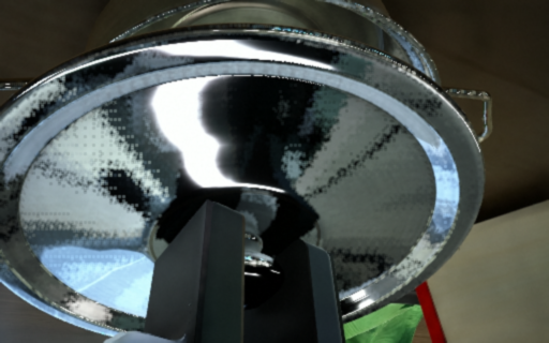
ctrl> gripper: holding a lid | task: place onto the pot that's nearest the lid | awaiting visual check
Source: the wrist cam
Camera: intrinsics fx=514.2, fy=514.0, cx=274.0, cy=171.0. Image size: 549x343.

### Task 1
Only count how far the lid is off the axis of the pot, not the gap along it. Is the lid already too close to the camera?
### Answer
Yes
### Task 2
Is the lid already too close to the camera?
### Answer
Yes
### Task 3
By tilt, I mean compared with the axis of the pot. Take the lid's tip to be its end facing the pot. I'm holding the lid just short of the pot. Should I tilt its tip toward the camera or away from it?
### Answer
Toward the camera.
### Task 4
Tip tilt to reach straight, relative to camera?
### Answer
7° toward the camera.
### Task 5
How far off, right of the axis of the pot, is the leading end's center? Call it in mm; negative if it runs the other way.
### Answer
-7
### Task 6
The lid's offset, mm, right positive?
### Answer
-7 mm
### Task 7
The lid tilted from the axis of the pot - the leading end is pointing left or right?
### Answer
Right
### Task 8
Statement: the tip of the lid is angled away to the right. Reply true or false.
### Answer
true
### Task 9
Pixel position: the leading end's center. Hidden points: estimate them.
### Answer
[235, 233]
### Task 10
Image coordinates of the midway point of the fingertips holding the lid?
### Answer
[241, 257]
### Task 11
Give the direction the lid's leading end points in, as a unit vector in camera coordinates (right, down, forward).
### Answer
[-0.10, -0.74, 0.66]
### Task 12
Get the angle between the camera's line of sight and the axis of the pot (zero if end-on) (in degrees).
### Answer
53
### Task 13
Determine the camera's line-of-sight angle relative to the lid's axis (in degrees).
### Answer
55
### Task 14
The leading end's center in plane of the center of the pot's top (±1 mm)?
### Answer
No
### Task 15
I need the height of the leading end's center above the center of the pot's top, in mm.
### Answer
32
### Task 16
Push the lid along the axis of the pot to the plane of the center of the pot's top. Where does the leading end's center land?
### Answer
[222, 113]
